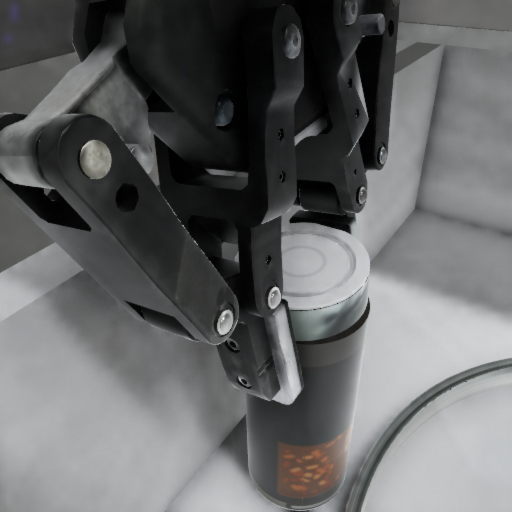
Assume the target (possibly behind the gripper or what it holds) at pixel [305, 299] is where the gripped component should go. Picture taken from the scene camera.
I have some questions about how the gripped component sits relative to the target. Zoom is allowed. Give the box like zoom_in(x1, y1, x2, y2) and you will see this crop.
zoom_in(170, 190, 400, 420)
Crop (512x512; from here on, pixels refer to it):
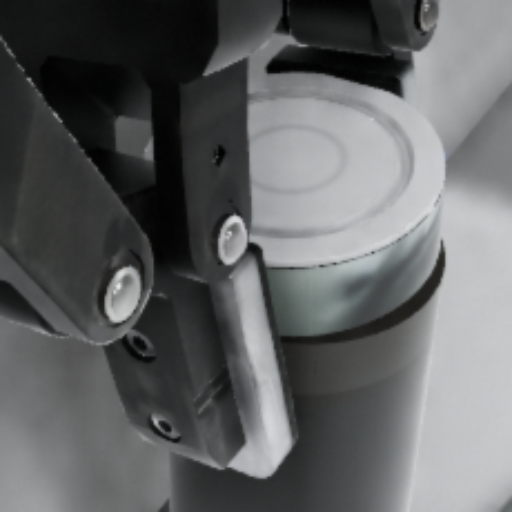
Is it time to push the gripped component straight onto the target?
Not yet. Swing the gripped component's top 3° to the right and 4° away from the viewer, pivoting on its bottom. Shift the gripped component 1.0 mm to the right. Then push it straight on.
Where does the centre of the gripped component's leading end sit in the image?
(294, 228)
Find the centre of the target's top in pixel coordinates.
(300, 243)
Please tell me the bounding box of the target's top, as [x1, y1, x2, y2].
[159, 161, 444, 343]
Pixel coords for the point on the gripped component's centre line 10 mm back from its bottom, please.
(292, 173)
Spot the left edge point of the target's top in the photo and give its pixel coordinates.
(158, 235)
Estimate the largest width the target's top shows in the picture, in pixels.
287 px
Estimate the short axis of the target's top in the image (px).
181 px
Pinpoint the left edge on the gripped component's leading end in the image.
(152, 227)
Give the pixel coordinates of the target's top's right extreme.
(446, 251)
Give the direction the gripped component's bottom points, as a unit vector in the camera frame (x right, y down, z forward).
[0.08, 0.79, 0.61]
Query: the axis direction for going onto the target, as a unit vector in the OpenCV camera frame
[0.02, 0.83, 0.56]
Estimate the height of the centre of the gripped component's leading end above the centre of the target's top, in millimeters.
2.4 mm
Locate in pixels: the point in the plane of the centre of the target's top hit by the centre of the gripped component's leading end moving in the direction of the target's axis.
(293, 242)
